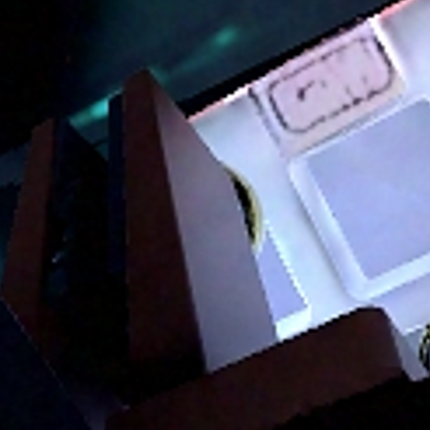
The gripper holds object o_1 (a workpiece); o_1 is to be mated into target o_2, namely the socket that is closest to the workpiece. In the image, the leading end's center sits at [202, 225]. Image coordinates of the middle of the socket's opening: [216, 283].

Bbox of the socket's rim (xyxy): [123, 184, 314, 377]
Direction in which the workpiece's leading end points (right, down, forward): [0.27, 0.09, 0.96]
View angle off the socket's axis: 22.6 degrees
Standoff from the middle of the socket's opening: 4.8 mm
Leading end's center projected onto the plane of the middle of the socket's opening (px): [210, 220]
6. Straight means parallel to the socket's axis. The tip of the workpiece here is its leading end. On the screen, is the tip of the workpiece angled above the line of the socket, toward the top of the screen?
No
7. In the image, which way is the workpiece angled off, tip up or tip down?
Tip down
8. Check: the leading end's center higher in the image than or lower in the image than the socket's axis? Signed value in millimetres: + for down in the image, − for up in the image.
-11.5
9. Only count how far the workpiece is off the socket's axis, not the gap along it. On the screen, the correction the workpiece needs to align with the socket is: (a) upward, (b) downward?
(b) downward
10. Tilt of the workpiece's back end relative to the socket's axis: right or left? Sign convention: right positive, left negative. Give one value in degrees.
-0.1
